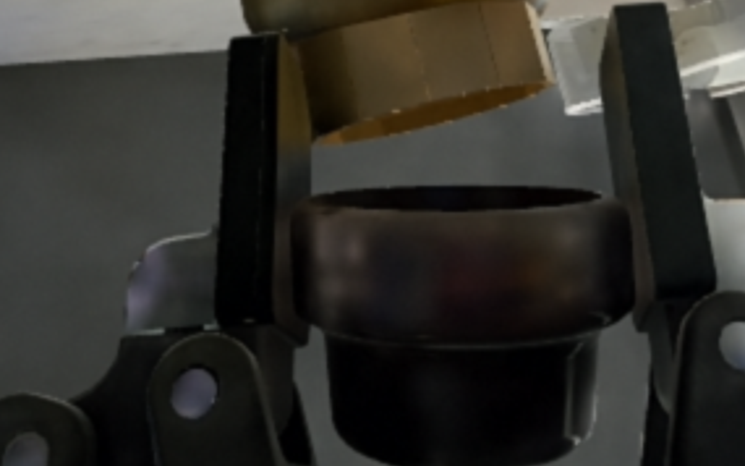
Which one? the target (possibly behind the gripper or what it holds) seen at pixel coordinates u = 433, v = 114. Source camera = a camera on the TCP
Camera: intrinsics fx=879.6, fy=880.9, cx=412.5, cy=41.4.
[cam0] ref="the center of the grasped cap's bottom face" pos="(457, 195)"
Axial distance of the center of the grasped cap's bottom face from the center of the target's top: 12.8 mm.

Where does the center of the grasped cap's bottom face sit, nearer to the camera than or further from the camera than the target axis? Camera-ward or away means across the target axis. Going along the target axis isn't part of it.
Nearer

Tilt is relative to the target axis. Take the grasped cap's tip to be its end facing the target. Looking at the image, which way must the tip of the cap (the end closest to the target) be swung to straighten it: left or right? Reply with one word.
left

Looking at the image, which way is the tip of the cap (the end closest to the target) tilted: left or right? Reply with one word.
right

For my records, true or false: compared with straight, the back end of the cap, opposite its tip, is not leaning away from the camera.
False
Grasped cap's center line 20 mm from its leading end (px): (459, 346)
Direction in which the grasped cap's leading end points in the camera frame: [-0.01, -1.00, 0.08]
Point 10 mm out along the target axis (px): (449, 178)
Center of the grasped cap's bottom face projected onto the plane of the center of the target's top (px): (434, 104)
